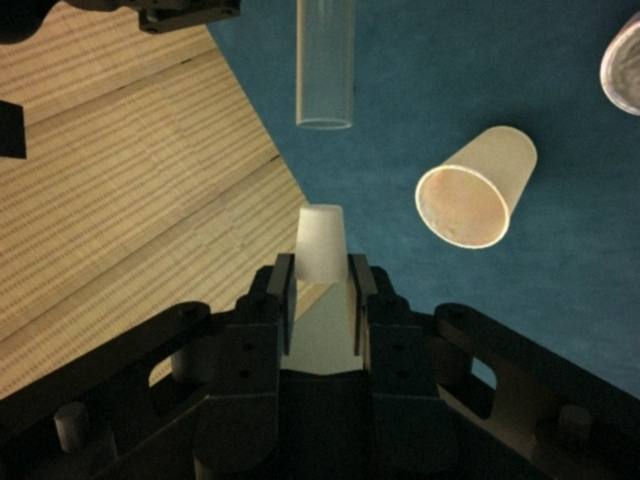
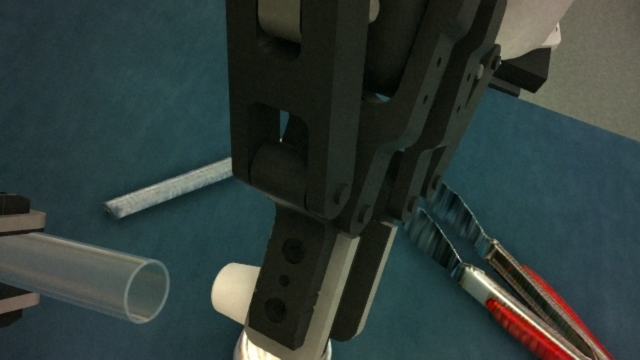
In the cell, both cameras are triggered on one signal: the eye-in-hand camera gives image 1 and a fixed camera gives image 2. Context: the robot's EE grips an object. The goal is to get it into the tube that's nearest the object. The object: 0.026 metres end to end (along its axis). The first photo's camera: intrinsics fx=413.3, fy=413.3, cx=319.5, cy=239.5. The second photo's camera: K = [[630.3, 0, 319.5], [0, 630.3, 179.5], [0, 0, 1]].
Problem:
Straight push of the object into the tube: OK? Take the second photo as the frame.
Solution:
Not yet. Swing the object's rear end 4° up in the image, pivoting on its leading end. Shift the object 7.5 mm down in the image and 3.3 mm farther from the camera. Then slide it straight in.
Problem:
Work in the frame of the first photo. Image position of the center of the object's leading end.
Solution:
[321, 206]
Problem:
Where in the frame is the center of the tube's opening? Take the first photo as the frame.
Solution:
[324, 125]
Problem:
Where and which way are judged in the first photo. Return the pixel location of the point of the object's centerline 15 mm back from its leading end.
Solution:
[321, 246]
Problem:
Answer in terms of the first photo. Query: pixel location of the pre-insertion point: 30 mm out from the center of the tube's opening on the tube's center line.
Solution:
[323, 206]
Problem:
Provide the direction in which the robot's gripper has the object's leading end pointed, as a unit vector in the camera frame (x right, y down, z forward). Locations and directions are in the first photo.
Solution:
[0.01, -0.98, -0.19]
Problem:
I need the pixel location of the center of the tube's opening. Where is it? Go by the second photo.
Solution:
[149, 292]
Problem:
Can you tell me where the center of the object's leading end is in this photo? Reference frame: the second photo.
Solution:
[225, 286]
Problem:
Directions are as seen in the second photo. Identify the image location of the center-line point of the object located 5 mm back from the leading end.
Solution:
[239, 291]
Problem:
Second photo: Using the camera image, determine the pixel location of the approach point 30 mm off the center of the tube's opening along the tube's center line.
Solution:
[224, 312]
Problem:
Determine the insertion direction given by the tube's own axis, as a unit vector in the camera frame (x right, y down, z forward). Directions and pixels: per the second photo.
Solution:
[-0.89, -0.13, 0.44]
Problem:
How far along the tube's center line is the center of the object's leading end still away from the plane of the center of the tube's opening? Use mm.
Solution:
29.8 mm
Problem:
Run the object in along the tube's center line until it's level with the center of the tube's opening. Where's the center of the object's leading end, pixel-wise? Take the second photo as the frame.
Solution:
[149, 267]
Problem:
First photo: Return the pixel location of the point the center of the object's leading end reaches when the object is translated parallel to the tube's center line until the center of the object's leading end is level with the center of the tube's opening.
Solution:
[322, 122]
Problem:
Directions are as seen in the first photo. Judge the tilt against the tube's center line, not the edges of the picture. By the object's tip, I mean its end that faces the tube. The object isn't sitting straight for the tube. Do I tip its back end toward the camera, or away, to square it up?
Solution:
Toward
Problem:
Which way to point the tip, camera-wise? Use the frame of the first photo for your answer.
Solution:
Away from the camera.
